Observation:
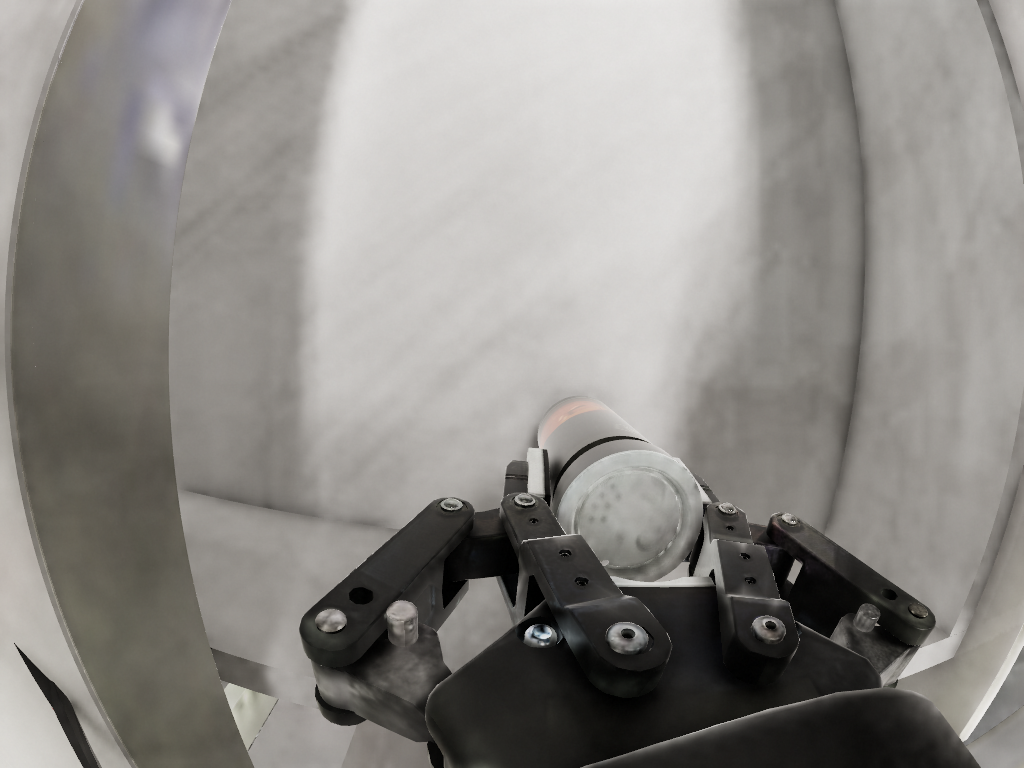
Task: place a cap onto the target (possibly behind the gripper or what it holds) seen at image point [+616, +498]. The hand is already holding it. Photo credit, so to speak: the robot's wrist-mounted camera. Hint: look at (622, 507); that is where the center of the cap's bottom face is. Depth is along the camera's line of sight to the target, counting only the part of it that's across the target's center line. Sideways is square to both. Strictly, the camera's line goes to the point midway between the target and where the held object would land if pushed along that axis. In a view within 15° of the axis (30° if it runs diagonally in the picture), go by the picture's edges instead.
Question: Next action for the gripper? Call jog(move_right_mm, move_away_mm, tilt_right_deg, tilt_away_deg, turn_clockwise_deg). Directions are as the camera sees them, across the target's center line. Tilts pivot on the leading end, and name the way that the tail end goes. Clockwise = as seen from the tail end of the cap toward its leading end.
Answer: jog(-0.1, 2.1, 0, 1, 0)
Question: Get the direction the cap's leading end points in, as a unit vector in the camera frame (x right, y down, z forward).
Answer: [0.02, -0.12, 0.99]
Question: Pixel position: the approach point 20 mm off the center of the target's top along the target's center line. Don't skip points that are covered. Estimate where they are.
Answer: (631, 524)
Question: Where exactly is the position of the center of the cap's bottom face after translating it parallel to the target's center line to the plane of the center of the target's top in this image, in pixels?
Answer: (613, 492)
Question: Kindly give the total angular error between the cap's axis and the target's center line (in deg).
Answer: 1
